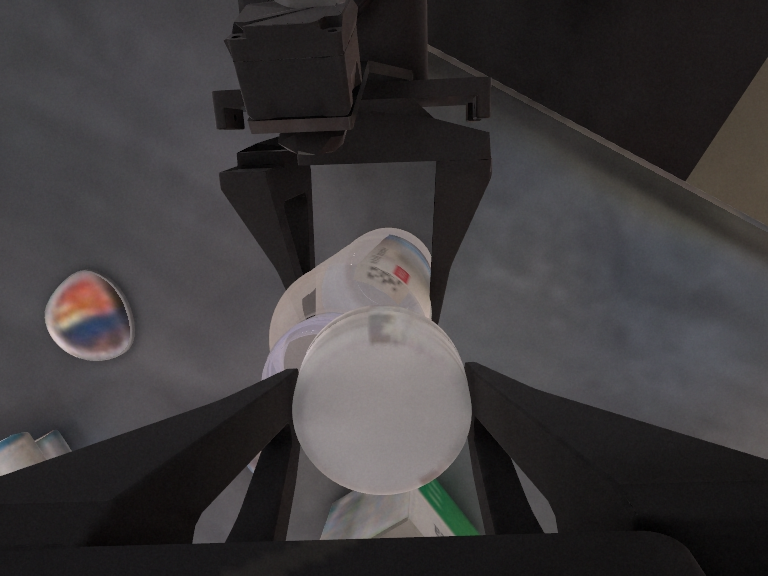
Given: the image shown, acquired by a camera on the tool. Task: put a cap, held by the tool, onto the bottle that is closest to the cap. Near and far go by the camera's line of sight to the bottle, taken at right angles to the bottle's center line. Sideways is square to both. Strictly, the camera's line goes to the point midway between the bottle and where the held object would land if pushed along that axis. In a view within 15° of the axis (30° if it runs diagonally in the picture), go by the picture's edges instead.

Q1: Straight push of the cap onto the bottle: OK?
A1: Not yet. Swing the cap's back end 5° left and 3° away from the camera, pivoting on its leading end. Move the cap 14.0 mm left and 12.0 mm away from the camera. Then push it straight on.
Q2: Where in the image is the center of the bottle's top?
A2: (321, 390)
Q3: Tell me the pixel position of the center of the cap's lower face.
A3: (382, 382)
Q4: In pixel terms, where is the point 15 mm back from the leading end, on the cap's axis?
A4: (381, 407)
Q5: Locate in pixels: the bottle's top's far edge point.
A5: (299, 442)
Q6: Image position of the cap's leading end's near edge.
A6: (415, 309)
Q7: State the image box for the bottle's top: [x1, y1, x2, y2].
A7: [260, 329, 384, 447]
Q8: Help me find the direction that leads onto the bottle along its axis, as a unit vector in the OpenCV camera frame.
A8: [0.11, -0.20, 0.97]
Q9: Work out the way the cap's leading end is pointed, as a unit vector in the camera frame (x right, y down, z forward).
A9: [0.01, -0.20, 0.98]
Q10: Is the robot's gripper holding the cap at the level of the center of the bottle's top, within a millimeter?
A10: no
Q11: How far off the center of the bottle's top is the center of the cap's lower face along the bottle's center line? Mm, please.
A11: 6.2 mm
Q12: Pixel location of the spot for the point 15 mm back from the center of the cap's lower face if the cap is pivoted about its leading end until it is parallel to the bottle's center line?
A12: (375, 408)
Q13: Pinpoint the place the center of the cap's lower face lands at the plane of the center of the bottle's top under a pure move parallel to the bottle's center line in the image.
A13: (385, 373)
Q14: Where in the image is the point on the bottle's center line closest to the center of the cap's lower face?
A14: (316, 399)
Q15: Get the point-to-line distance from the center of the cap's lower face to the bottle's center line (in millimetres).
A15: 18.4
